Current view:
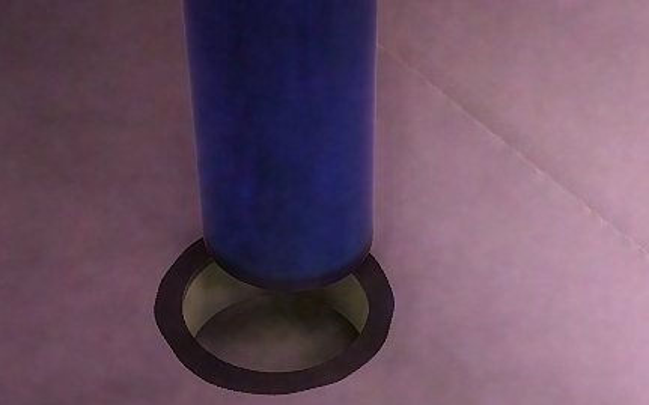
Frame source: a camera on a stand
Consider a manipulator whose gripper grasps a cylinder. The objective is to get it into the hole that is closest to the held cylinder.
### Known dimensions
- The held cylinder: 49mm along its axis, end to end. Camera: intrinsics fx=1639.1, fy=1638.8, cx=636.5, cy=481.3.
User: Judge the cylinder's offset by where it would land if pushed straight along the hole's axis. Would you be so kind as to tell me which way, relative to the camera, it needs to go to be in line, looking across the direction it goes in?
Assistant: Toward the camera
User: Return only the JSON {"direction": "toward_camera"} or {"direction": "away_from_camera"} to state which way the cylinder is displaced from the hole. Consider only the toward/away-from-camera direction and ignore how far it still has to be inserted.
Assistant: {"direction": "away_from_camera"}
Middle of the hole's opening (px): [276, 302]
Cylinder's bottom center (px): [289, 234]
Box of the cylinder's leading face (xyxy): [203, 177, 372, 295]
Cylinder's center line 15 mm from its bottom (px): [284, 114]
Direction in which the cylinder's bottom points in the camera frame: [-0.14, 0.60, 0.79]
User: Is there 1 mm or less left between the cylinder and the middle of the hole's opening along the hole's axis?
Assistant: Yes
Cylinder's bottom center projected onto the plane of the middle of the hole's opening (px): [289, 236]
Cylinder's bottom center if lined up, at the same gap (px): [276, 301]
